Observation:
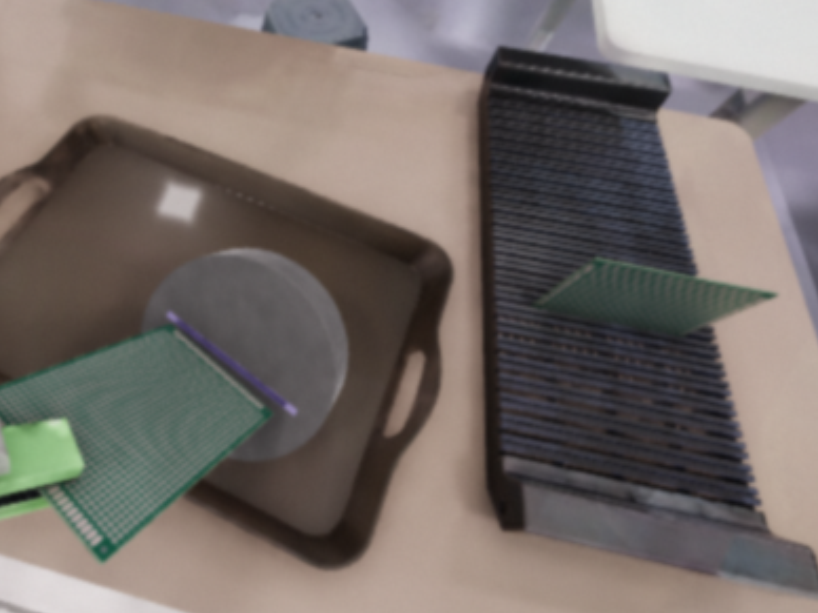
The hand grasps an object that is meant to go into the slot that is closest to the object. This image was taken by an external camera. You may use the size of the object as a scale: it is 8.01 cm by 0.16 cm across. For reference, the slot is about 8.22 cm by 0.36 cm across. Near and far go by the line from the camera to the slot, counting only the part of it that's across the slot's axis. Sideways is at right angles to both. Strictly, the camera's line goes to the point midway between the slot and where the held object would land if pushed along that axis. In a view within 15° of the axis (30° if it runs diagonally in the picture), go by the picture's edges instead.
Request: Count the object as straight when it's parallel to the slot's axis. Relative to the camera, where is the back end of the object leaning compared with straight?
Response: Away from the camera

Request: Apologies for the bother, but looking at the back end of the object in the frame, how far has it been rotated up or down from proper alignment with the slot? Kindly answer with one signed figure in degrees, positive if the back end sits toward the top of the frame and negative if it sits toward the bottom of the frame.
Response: +5°

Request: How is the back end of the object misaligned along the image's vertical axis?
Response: Tilted up
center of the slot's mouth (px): x=229, y=361
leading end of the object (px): x=219, y=367
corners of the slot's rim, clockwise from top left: x=178, y=318, x=287, y=402, x=284, y=407, x=175, y=322
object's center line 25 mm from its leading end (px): x=192, y=382
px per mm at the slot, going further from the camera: 1.4
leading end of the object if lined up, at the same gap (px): x=220, y=368
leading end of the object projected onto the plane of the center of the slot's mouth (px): x=228, y=360
